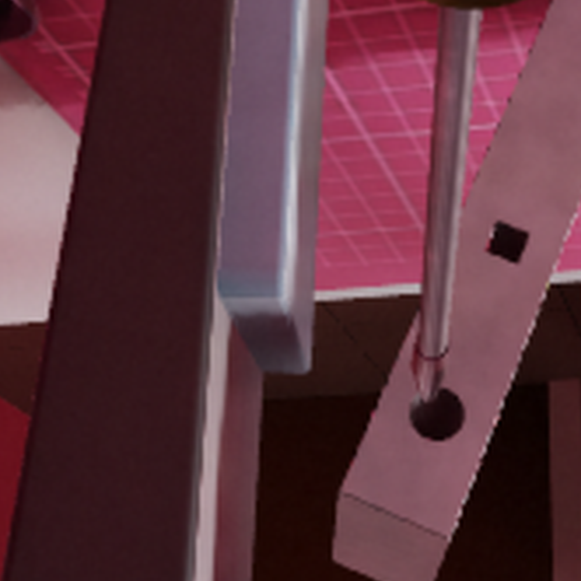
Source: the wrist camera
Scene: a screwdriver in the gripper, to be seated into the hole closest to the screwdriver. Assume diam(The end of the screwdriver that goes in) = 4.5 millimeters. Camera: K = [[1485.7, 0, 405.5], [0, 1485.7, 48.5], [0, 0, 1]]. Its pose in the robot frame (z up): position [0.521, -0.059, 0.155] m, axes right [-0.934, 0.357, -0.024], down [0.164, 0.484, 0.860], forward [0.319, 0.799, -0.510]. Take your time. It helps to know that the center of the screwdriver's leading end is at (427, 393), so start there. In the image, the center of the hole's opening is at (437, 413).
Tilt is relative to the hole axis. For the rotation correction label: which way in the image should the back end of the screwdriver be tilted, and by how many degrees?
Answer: Right, 3°

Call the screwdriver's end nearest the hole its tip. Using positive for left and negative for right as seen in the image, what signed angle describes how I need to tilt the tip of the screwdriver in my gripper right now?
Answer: 3°
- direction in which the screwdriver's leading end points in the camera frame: [-0.01, 0.54, 0.84]

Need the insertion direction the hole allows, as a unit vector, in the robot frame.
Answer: [0.42, 0.91, 0.00]
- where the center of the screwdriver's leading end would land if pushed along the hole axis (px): (418, 430)

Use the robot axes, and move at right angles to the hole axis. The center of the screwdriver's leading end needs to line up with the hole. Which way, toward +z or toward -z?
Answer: -z

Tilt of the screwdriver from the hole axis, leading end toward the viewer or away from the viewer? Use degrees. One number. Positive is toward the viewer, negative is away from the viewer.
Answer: 1
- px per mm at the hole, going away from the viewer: 7.3
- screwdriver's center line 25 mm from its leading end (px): (433, 315)
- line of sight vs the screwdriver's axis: 20°
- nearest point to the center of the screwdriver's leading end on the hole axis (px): (447, 376)

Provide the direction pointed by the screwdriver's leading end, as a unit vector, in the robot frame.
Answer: [0.37, 0.93, 0.03]

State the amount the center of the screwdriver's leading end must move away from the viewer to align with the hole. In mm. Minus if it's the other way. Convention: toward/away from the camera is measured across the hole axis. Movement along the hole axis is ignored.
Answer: 3

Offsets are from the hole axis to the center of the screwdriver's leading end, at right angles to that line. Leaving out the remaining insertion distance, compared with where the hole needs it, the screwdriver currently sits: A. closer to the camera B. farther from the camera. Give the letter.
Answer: A
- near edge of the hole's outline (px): (430, 440)
